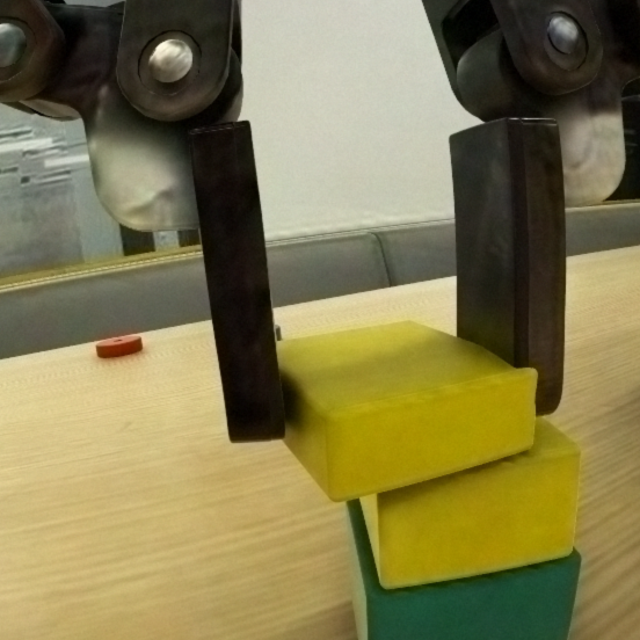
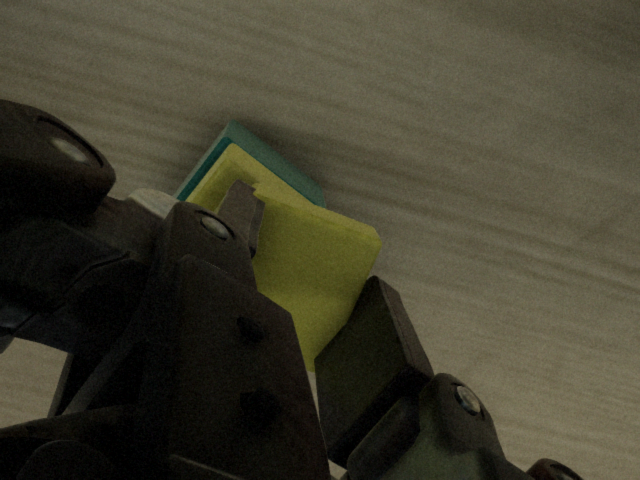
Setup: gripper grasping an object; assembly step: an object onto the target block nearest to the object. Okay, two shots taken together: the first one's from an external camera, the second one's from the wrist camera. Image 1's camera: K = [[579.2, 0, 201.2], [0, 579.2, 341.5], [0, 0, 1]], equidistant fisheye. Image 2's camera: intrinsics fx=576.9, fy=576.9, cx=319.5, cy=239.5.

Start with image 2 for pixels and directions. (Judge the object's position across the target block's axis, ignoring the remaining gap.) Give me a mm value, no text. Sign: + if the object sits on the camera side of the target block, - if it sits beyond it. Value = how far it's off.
-2.2
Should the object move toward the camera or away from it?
toward
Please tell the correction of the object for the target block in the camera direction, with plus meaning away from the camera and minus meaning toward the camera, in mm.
-2.2 mm
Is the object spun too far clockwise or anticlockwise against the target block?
anticlockwise
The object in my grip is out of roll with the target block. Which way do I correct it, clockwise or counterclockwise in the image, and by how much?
Clockwise, by 17°.
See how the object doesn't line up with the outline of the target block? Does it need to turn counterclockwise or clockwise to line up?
clockwise
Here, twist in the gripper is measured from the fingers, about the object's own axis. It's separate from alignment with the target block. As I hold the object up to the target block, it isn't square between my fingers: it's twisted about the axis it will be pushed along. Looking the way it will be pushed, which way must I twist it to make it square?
Clockwise
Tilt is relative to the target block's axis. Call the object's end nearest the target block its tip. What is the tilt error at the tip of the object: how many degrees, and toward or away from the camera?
4° away from the camera
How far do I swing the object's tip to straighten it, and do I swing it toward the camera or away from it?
4°, toward the camera
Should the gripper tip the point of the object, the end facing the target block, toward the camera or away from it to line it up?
Toward the camera
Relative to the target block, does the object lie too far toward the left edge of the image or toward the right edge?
It lies too far toward the right edge.
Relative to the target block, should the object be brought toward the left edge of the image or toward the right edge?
It should be brought toward the left edge.
